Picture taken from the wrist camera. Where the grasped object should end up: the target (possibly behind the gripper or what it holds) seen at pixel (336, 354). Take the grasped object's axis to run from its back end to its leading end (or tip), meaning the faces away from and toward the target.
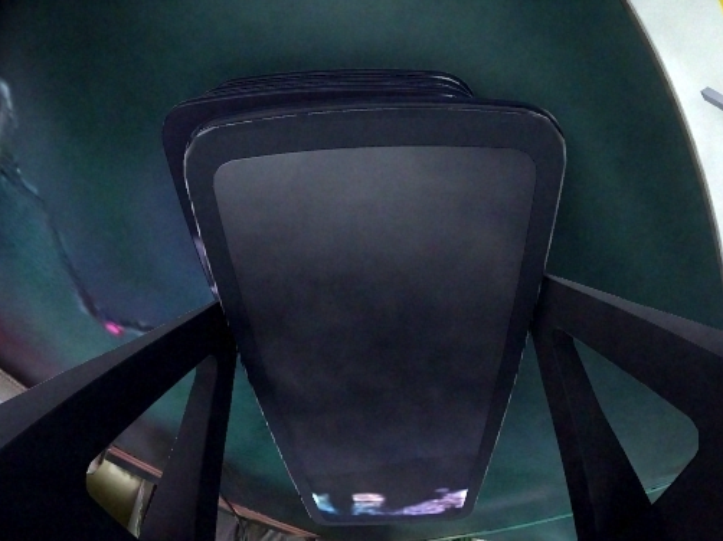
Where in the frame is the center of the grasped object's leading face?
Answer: (385, 399)
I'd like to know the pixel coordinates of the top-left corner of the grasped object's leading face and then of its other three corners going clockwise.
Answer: (179, 121), (567, 106), (471, 505), (311, 512)
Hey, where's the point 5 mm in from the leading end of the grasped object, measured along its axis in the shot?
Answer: (385, 412)
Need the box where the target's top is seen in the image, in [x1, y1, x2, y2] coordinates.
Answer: [150, 93, 498, 464]
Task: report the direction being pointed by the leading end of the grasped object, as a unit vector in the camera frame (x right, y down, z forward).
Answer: [-0.06, -0.68, 0.73]
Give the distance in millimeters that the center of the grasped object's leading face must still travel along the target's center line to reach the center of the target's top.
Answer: 16.3 mm
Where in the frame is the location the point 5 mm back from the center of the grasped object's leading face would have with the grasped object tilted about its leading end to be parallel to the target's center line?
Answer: (383, 413)
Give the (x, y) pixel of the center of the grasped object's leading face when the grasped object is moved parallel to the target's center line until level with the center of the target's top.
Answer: (389, 357)
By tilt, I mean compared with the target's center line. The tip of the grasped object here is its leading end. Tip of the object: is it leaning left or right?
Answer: Left.
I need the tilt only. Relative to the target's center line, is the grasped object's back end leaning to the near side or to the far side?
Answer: near side
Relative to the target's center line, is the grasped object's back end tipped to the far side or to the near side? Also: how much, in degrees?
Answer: near side, 8 degrees
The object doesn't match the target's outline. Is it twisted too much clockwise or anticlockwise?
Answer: anticlockwise
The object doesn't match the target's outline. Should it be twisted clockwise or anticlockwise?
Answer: clockwise
